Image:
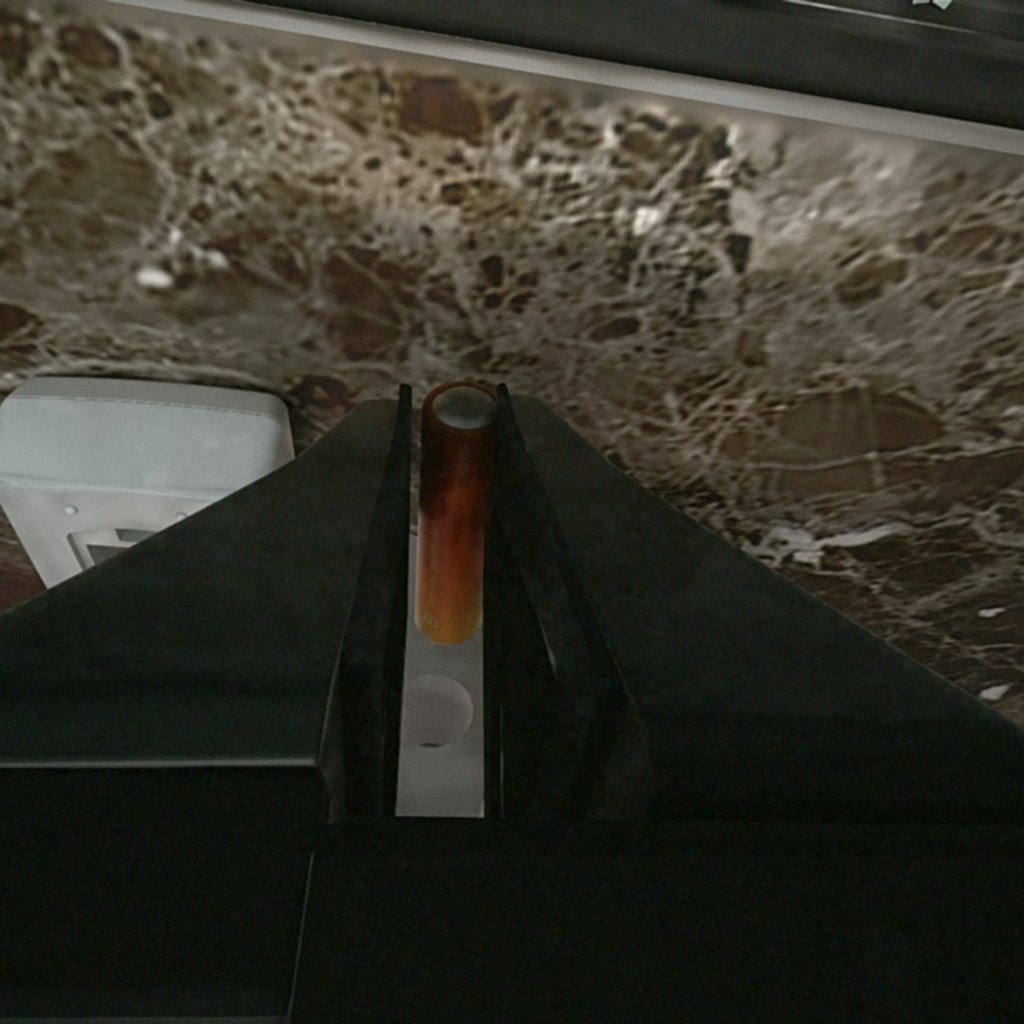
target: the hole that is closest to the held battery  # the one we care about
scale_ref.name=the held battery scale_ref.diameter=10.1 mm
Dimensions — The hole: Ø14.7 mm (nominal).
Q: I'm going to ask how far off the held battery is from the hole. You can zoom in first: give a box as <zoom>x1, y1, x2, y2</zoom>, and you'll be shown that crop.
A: <zoom>230, 370, 690, 830</zoom>
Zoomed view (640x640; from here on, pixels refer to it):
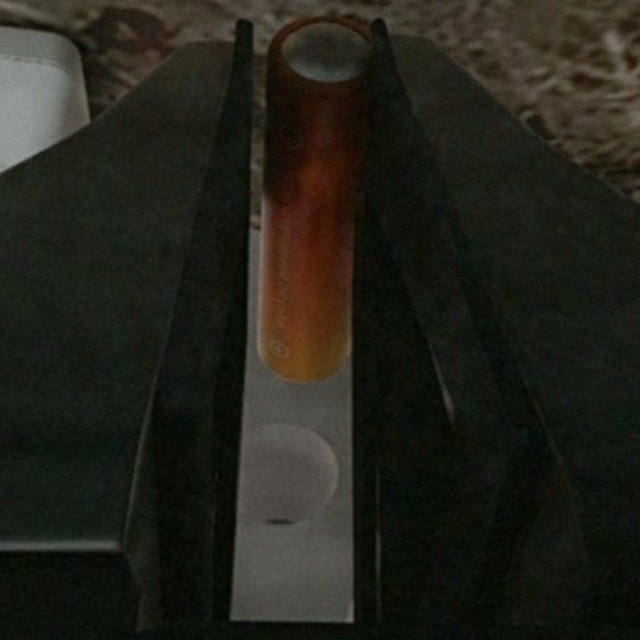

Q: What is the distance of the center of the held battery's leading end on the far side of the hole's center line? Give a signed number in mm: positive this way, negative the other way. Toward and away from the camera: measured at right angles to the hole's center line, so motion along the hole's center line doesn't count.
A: -2

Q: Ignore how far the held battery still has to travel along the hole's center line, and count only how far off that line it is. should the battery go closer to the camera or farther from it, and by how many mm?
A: farther from the camera, 2 mm
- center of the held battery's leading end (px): (303, 353)
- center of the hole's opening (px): (281, 472)
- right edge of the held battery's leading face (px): (348, 355)
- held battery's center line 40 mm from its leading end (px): (325, 81)
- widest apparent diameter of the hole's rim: 115 px
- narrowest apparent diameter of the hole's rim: 101 px
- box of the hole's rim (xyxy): [223, 423, 338, 524]
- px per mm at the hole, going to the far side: 6.9
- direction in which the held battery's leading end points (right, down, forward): [-0.10, 0.68, 0.73]
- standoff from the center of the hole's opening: 30 mm
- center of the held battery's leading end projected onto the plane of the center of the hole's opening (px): (294, 490)
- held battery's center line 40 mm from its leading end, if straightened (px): (320, 82)
